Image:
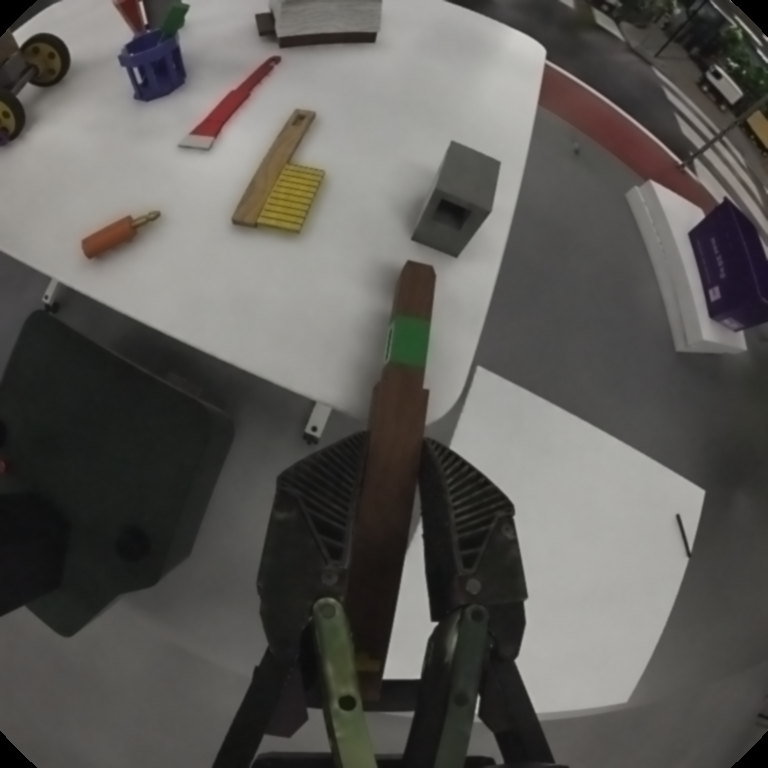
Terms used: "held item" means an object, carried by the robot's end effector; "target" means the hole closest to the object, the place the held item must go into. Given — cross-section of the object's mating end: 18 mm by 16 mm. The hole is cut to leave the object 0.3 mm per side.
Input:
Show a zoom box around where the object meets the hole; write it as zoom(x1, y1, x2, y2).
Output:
zoom(260, 140, 520, 400)
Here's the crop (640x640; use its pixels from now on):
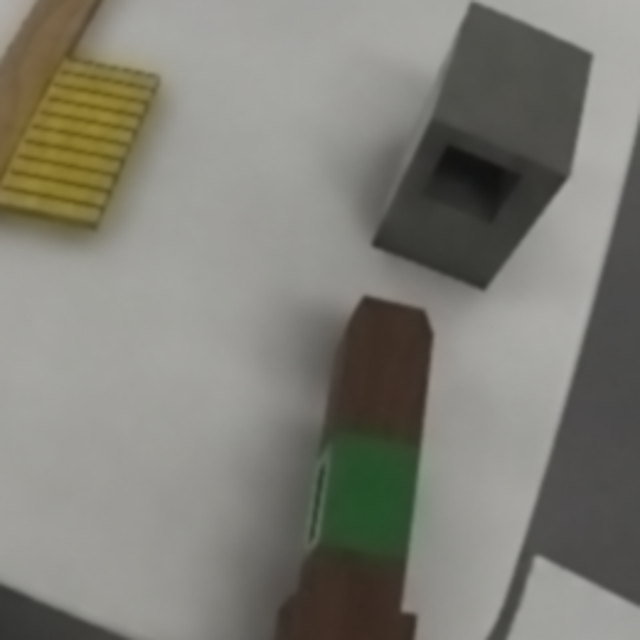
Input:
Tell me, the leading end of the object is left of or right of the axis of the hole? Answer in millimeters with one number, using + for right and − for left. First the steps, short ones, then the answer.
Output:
Leading end at [385, 318], hole at [470, 185]
Gap along the axis ≈ 34.4 mm
Pushed straight in, it lands at [425, 195]
Its miss has a component of 39.7 px left
Scale that way ≈ 4.67 px/mm
Offset = 39.7 / 4.67 = 8.5 mm
Final answer: -8.5
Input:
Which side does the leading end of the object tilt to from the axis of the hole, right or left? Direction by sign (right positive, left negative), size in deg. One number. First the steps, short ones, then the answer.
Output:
Leading end at [385, 318]
50 mm back along its center line: [353, 557]
If it were straight, that would be at [312, 545]
The difference has a component of 42.1 px right
At about 5.54 px/mm, that's 42.1 / 5.54 = 7.6 mm
Its tail end leans asin(7.6 / 50) = 9° that way, so its leading end points left
Final answer: -9
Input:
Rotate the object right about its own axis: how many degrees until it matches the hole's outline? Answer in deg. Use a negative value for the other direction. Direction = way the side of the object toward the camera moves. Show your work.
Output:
Across its leading end, its midline runs from [353, 311] to [417, 326]
Matched to the hole, that would run from [353, 310] to [417, 326]
So it's rolled about 1° left
Final answer: 1
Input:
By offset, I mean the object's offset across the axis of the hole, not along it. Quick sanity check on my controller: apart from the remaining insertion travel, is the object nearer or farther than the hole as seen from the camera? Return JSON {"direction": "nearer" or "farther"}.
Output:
{"direction": "farther"}
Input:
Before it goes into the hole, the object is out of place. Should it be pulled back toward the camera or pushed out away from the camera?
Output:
Pulled back
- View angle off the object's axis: 60°
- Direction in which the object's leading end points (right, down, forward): [0.15, -0.97, 0.20]
